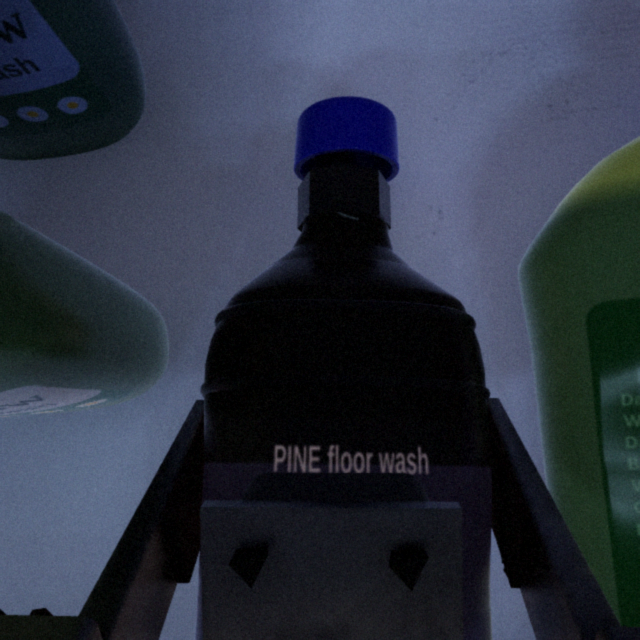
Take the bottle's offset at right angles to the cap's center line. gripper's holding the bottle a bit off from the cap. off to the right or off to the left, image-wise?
to the left

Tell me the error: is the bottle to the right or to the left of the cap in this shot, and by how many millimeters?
To the left, 1 millimeter

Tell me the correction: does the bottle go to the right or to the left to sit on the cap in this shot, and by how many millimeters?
To the right, 1 millimeter

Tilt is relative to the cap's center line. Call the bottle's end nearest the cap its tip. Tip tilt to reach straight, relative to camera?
7° toward the camera.

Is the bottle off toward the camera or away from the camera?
toward the camera

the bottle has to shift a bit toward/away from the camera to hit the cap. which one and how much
away, 5 mm
